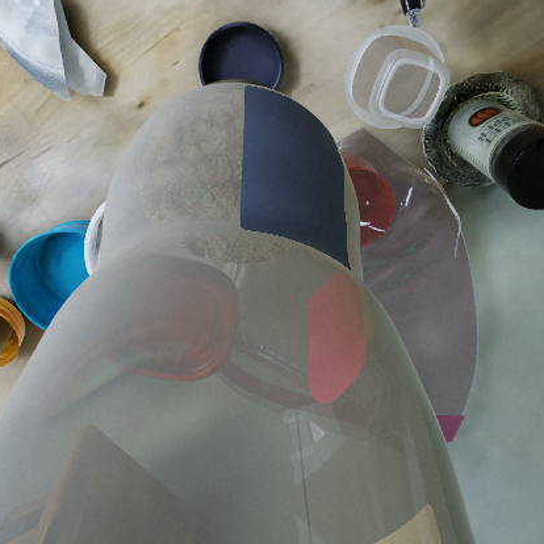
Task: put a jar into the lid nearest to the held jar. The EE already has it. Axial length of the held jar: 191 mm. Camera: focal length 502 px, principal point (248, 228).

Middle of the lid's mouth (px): (241, 68)
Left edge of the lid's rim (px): (201, 68)
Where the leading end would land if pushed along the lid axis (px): (241, 74)
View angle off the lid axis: 9°

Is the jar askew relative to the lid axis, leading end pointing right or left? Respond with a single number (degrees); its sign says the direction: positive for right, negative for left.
0

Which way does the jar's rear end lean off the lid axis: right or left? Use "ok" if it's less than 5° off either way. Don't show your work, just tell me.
ok
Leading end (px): (236, 143)

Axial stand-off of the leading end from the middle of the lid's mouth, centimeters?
Hard to tell from nearly end-on: roughly 16.2 to 20.3 cm. A side view would help.
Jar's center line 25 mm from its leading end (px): (235, 170)
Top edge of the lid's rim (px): (240, 25)

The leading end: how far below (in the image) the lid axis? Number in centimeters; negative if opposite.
0.5

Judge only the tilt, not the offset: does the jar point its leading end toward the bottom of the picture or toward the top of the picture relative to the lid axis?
Up

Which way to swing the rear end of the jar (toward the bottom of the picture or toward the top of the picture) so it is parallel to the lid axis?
Up
